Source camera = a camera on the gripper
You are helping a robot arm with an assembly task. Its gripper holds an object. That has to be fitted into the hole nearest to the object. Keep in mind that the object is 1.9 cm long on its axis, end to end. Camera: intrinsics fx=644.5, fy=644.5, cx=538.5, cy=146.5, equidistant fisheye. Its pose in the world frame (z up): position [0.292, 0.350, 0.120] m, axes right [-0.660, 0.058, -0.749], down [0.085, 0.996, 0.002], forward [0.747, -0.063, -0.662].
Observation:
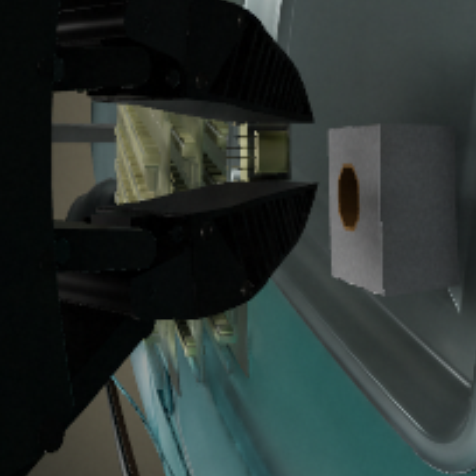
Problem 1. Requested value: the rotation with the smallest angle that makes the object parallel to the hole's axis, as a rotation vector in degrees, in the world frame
[1, 5, 0]

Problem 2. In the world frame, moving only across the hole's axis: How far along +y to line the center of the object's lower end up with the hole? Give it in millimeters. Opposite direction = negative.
14.7

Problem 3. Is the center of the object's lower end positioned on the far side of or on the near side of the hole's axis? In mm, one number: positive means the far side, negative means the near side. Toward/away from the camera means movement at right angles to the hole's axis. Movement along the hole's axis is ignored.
-4.9

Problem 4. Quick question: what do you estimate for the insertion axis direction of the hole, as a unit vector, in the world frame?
[0.00, 0.00, -1.00]
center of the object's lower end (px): (286, 152)
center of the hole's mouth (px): (348, 197)
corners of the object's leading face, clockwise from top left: (282, 123), (291, 122), (291, 181), (283, 180)
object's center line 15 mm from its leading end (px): (242, 152)
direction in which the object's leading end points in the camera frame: [0.68, -0.01, 0.73]
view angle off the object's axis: 65.4 degrees
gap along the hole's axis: 22.9 mm
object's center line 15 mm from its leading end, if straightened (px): (240, 152)
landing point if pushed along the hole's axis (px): (353, 151)
